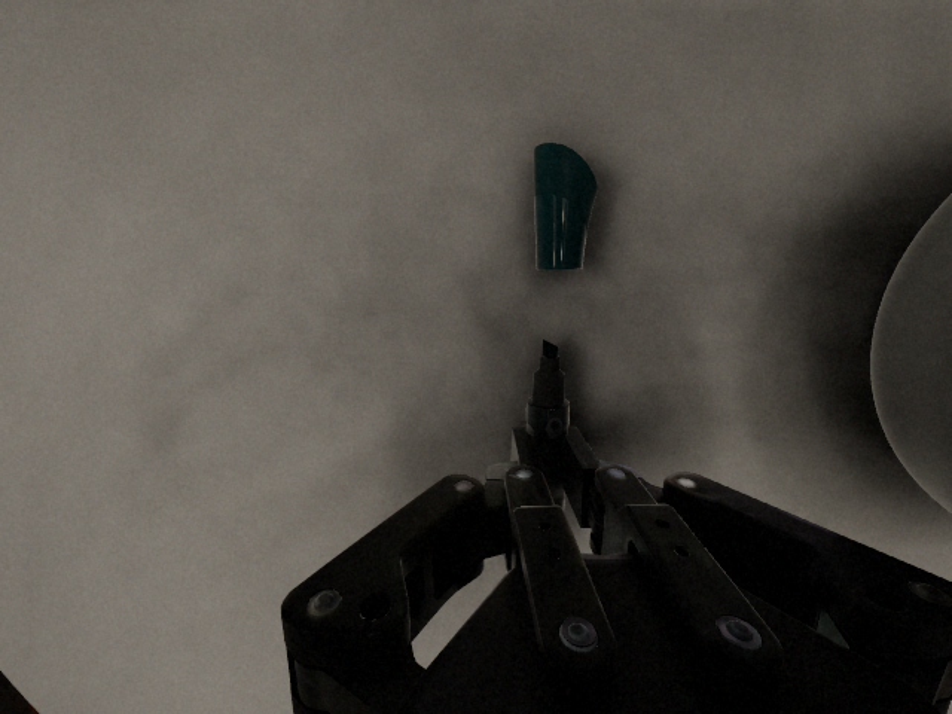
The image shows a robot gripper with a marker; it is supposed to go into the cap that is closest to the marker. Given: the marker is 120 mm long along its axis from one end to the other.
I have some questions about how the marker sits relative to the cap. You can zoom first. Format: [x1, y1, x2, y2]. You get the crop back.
[410, 170, 650, 410]
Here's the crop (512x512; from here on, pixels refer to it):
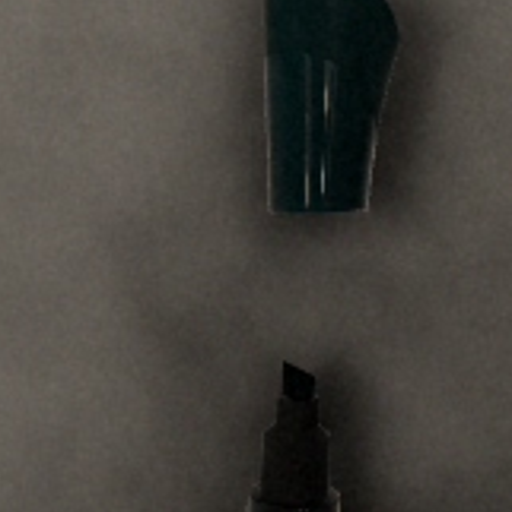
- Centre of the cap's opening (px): (317, 211)
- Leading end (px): (294, 361)
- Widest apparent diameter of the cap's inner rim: 82 px
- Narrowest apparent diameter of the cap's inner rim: 1 px
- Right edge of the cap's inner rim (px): (359, 211)
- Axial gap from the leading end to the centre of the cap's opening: 25.6 mm
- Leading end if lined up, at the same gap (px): (313, 359)
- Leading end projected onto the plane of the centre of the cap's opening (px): (298, 212)
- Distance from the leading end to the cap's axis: 3.9 mm
